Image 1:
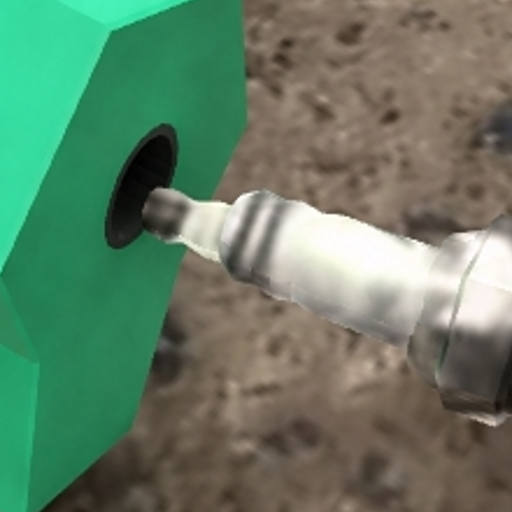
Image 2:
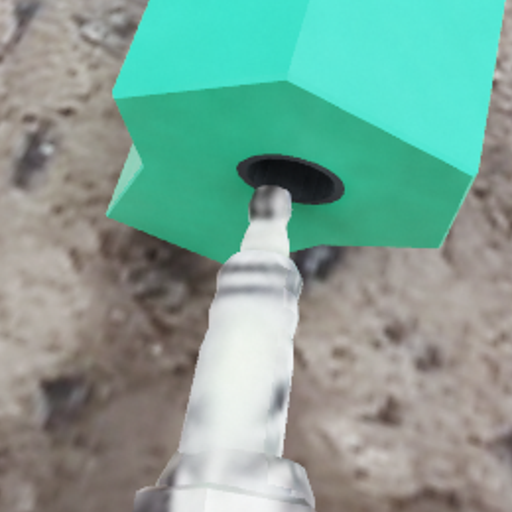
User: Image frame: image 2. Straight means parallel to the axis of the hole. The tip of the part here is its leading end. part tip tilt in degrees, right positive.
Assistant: -6
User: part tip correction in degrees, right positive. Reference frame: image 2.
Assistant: 6
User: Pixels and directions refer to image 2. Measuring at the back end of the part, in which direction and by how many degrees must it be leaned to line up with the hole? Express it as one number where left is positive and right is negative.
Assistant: +6°
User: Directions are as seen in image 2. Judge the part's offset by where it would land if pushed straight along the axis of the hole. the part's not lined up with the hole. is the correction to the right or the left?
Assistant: to the right
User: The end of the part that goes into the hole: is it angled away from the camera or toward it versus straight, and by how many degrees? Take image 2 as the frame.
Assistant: Away from the camera, 9°
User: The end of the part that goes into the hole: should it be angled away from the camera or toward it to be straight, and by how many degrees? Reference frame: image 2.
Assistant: Toward the camera, 9°
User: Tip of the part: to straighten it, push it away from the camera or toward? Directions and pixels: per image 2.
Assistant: Toward
